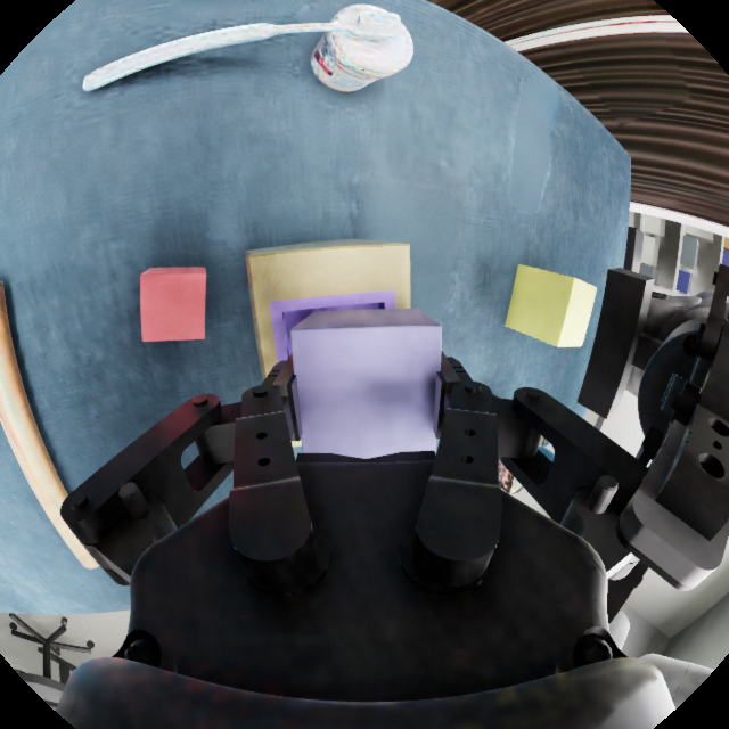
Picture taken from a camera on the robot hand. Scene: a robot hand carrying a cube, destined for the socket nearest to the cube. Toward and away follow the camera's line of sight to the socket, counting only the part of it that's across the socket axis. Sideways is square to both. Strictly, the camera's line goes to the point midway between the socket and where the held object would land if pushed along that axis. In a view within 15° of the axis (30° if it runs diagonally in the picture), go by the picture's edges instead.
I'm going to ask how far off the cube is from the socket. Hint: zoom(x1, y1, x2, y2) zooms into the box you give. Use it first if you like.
zoom(160, 210, 420, 470)
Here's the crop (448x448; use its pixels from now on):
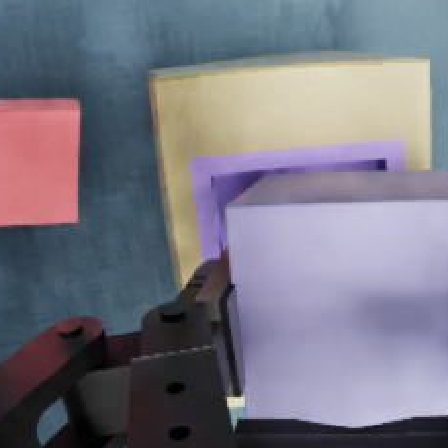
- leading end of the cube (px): (357, 258)
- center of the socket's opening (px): (306, 249)
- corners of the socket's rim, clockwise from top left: (210, 175), (386, 158), (389, 313), (232, 333)
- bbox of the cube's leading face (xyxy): [265, 169, 445, 340]
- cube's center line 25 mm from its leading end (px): (357, 286)
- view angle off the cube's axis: 16°
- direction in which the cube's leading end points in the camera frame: [0.01, -0.28, 0.96]
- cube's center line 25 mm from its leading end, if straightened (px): (378, 295)
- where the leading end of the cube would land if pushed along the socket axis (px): (350, 246)
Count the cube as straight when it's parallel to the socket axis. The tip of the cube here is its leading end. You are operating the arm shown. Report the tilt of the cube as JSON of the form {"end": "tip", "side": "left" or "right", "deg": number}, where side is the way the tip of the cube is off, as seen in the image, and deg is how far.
{"end": "tip", "side": "right", "deg": 9}
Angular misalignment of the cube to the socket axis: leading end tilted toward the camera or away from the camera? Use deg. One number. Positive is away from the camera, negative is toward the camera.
+10
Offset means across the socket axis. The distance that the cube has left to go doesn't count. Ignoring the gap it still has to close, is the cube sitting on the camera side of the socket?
No
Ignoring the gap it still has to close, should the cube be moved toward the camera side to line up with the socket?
Yes
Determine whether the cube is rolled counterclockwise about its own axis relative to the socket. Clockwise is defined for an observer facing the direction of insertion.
no
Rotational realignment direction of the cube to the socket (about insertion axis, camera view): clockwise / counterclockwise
counterclockwise
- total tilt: 14°
